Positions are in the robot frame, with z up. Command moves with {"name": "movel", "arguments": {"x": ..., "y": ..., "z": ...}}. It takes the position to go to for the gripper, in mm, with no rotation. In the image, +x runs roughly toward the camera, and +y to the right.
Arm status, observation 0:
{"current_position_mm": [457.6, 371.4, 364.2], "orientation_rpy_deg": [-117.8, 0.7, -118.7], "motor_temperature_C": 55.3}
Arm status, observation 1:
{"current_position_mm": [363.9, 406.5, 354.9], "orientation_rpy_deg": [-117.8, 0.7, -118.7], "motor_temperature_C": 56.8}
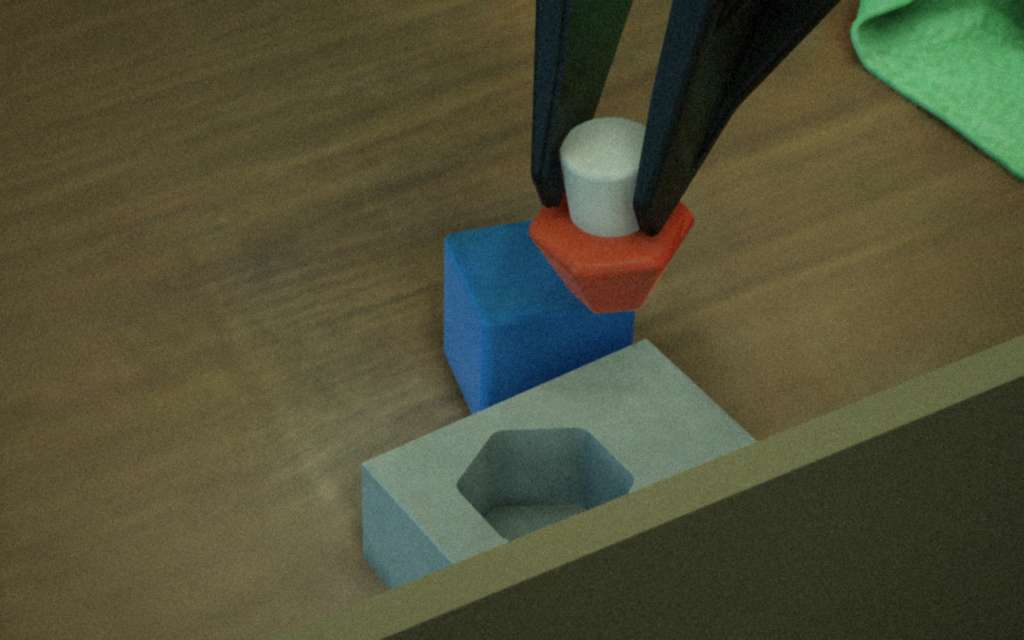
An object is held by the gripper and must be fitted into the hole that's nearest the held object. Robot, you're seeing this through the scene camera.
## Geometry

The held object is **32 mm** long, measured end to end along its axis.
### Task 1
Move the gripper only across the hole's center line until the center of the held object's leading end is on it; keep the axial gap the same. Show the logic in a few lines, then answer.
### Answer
Now at [363.9, 406.5, 354.9]
Move by [23.1, -13.6, 0.0]
x: 363.9 + 23.1 = 387.0
y: 406.5 - 13.6 = 392.9
z: 354.9 + 0.0 = 354.9
Answer: {"name": "movel", "arguments": {"x": 387.0, "y": 392.9, "z": 354.9}}
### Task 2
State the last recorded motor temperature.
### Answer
56.8 C
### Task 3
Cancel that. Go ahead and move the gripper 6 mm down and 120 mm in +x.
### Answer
{"name": "movel", "arguments": {"x": 483.9, "y": 406.5, "z": 348.9}}
